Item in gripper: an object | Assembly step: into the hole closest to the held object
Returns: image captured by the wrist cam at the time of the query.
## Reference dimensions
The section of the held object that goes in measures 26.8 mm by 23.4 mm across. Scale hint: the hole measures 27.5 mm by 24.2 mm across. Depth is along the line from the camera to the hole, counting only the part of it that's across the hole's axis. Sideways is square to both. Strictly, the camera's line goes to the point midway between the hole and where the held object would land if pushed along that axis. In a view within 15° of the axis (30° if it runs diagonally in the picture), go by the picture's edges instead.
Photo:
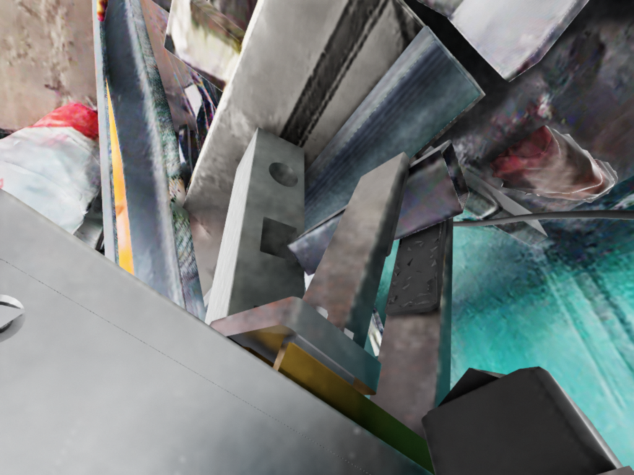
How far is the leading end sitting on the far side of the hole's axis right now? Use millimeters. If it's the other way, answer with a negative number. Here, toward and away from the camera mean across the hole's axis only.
-2.6
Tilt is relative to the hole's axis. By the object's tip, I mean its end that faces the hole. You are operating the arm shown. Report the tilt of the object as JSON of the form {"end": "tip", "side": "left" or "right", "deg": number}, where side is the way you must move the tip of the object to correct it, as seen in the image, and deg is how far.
{"end": "tip", "side": "right", "deg": 14}
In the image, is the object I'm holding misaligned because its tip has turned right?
No
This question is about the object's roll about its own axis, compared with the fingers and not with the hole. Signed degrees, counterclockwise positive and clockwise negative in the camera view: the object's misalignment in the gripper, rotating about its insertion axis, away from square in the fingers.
-21°
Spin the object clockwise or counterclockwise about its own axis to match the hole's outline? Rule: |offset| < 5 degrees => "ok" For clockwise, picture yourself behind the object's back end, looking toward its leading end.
Counterclockwise
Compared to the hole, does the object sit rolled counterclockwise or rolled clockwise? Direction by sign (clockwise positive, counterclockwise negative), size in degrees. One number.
+39
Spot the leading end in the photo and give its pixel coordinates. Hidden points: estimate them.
(308,251)
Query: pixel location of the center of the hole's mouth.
(279,238)
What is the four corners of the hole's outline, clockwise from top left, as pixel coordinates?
(263,216), (297,228), (296,262), (259,251)
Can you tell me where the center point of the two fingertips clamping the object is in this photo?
(406,196)
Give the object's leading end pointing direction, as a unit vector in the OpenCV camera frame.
[-0.69, 0.38, 0.62]
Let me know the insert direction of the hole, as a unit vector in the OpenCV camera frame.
[-0.52, 0.55, 0.66]
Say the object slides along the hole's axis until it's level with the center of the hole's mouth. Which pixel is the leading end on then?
(299,260)
